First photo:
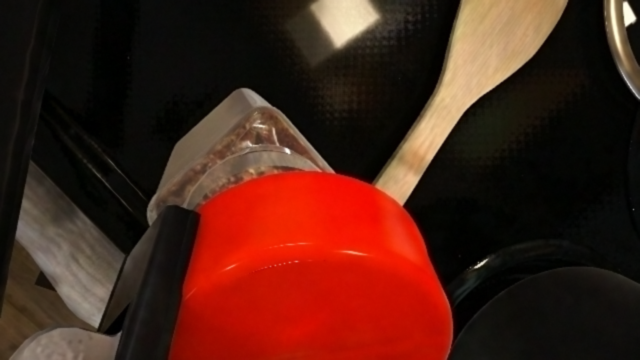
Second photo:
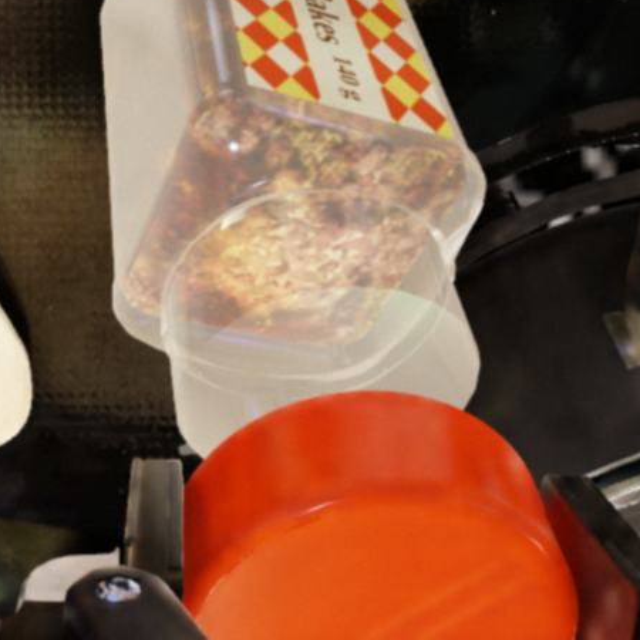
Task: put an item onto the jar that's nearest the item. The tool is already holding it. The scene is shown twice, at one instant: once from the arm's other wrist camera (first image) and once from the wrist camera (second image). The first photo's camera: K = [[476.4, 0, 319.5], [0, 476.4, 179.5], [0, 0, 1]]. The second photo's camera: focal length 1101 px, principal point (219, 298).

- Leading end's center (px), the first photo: (298, 279)
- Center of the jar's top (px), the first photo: (273, 256)
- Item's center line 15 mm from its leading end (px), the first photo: (305, 334)
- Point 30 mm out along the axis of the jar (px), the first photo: (289, 310)
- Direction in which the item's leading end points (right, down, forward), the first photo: [-0.12, -0.53, 0.84]
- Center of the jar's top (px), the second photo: (327, 395)
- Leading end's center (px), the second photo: (354, 546)
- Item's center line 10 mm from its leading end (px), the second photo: (363, 592)
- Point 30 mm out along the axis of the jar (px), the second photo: (365, 554)
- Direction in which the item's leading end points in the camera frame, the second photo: [-0.03, -0.46, 0.89]
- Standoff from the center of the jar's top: 0.025 m
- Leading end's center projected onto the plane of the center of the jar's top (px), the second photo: (324, 416)
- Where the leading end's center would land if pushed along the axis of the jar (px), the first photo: (283, 239)
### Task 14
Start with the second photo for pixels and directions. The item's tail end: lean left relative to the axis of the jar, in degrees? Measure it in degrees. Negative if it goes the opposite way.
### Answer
1
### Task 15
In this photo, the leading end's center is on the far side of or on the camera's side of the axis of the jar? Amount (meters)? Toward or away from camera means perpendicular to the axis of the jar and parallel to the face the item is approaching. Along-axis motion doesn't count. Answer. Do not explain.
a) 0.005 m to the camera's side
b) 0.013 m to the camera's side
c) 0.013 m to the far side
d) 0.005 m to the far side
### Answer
d
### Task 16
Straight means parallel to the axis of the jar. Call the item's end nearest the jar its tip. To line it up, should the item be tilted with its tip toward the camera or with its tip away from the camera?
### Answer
Tilt it 19° with its tip toward the camera.
